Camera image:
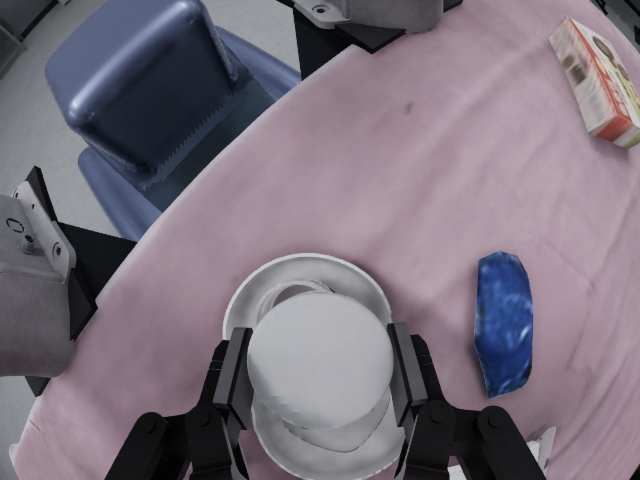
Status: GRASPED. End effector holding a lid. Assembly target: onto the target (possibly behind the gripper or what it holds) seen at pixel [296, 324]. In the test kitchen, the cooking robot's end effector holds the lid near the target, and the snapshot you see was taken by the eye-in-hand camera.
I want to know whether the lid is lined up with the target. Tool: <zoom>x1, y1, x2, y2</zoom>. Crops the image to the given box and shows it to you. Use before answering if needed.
<zoom>220, 220, 460, 460</zoom>
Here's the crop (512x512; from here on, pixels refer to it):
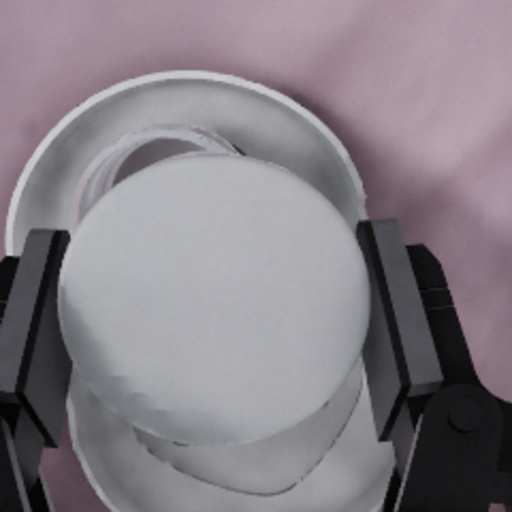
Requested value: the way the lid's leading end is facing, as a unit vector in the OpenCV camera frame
[0.02, 0.14, 0.99]
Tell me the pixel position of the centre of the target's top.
(163, 223)
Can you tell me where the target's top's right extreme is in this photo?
(260, 224)
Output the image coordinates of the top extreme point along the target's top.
(163, 128)
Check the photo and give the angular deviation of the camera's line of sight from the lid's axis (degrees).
15 degrees
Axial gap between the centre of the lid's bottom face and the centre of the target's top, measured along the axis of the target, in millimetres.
Unclear when looking along the axis: roughly 12 to 28 mm. A look from the side would settle it.
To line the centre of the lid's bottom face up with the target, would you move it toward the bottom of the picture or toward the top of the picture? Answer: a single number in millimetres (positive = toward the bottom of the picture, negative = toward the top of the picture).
-9
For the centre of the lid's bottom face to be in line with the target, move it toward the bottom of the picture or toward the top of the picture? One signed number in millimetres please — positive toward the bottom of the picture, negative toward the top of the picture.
-9
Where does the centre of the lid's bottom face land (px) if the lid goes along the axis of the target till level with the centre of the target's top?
(217, 261)
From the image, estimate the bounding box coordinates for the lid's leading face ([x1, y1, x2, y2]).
[79, 151, 350, 406]
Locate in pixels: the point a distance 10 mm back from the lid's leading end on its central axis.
(214, 298)
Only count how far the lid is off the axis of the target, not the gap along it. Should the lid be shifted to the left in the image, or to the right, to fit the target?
It should be shifted to the left.
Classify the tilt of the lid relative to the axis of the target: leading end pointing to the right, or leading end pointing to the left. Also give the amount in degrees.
0 degrees
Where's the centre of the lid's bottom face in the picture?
(214, 285)
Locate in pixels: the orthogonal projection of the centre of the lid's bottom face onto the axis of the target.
(151, 240)
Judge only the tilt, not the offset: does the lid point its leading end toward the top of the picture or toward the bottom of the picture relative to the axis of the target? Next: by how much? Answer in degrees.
0 degrees
